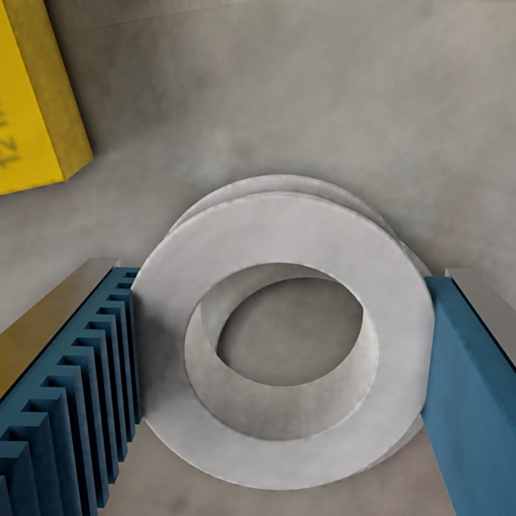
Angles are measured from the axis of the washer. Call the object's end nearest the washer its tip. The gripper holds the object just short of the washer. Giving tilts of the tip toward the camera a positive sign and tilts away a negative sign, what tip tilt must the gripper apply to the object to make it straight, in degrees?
+1.8°
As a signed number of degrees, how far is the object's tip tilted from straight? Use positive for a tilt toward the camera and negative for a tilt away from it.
-1.8°
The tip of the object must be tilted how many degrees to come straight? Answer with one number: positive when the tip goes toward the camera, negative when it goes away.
+1.8°
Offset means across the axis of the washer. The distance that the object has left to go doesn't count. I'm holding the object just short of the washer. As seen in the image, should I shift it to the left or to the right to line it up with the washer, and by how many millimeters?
To the right, 1.4 mm
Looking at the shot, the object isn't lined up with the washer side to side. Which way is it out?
Left
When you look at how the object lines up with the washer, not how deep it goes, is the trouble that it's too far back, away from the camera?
No
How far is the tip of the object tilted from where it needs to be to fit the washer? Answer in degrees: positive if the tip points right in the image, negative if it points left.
+5.4°
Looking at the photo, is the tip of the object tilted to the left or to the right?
To the right.
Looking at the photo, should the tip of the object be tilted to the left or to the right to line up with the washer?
To the left.
